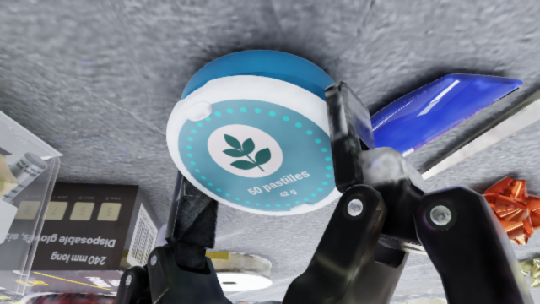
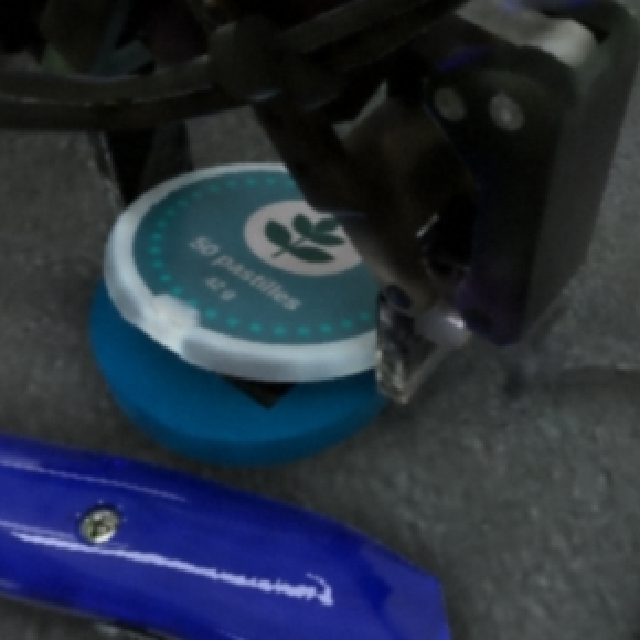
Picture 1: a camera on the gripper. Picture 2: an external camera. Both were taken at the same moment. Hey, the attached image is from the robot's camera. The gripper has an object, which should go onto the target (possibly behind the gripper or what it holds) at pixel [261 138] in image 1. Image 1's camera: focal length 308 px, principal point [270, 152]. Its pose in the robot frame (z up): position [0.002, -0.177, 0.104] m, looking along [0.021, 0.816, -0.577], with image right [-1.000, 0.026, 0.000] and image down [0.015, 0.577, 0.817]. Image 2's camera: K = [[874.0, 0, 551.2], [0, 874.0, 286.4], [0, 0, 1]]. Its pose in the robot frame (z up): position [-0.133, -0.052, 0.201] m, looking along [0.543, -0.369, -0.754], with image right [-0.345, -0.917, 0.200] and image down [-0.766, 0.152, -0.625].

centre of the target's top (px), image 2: [260, 304]
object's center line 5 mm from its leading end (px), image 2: [285, 250]
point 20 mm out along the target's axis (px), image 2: [256, 253]

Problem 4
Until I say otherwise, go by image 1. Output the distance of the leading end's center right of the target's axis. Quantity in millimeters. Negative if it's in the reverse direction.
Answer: -0.6

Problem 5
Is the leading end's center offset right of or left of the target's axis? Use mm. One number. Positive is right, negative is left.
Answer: -0.6
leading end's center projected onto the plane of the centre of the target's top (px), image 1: [260, 130]
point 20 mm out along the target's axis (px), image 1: [261, 176]
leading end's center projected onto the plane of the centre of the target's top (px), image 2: [285, 300]
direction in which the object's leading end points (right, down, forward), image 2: [-0.26, 0.76, 0.60]
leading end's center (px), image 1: [260, 155]
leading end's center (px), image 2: [283, 266]

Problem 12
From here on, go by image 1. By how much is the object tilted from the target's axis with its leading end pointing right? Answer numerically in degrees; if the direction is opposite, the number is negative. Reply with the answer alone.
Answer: 10

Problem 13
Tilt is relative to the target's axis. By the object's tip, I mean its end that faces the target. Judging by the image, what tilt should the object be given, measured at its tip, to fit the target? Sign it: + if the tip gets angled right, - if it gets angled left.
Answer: -10°

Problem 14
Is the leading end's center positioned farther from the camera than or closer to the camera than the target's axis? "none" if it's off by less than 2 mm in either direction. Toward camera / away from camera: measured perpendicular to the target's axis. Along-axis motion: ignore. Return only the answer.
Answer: closer

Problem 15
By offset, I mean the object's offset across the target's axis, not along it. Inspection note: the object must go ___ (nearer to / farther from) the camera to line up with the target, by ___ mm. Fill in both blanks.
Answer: Farther from, 6.1 mm
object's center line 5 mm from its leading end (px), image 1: [257, 164]

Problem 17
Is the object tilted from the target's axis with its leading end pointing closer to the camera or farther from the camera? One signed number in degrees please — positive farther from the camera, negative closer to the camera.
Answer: 7
